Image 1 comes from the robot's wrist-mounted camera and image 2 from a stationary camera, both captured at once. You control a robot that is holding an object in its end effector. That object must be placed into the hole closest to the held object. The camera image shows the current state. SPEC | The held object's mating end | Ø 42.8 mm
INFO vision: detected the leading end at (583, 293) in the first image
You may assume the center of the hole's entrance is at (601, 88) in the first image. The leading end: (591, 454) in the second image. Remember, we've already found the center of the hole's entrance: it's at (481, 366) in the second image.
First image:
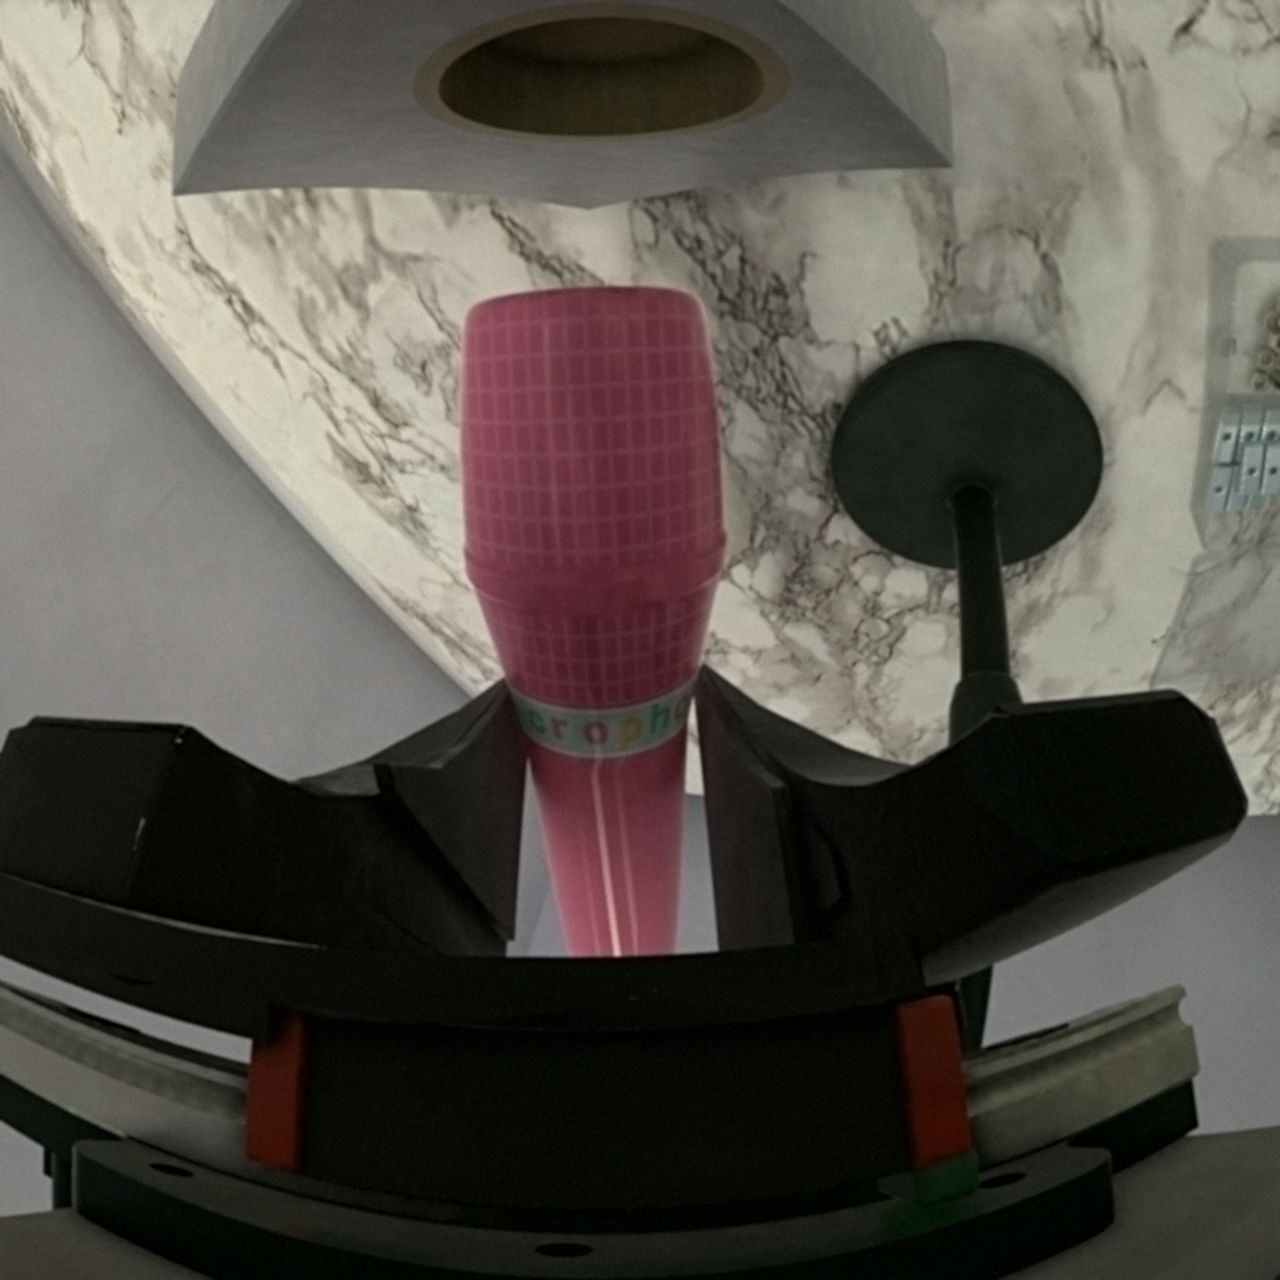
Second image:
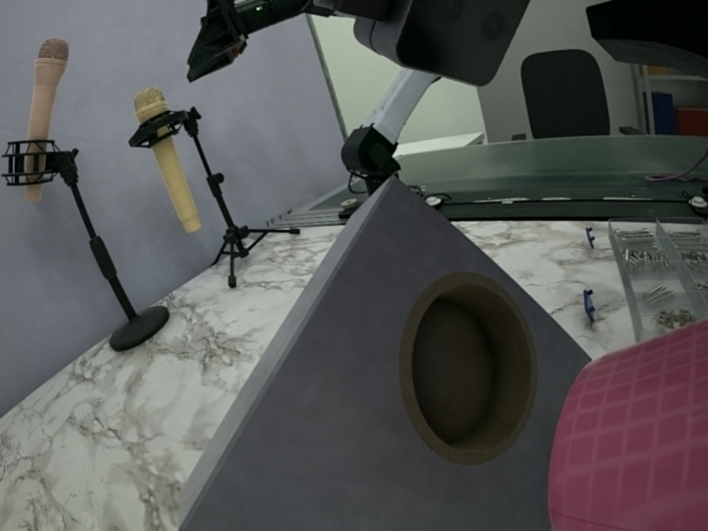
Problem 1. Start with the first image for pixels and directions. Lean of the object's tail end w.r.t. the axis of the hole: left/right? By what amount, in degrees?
right, 1 deg
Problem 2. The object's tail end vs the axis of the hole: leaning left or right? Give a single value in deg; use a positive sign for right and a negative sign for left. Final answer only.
+1
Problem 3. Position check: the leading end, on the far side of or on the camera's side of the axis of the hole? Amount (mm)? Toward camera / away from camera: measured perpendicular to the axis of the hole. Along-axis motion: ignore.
far side, 21.6 mm
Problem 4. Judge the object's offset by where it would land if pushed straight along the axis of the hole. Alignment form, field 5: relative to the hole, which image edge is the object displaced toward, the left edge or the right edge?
Left edge
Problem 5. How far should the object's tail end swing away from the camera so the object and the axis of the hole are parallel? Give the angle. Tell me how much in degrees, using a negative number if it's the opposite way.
-1
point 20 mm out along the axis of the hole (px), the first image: (603, 218)
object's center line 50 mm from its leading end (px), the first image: (596, 570)
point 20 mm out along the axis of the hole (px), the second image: (546, 356)
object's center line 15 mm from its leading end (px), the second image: (660, 453)
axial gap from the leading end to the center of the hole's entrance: 28.6 mm
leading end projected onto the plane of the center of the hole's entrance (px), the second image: (491, 448)
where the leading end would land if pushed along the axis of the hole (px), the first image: (580, 136)
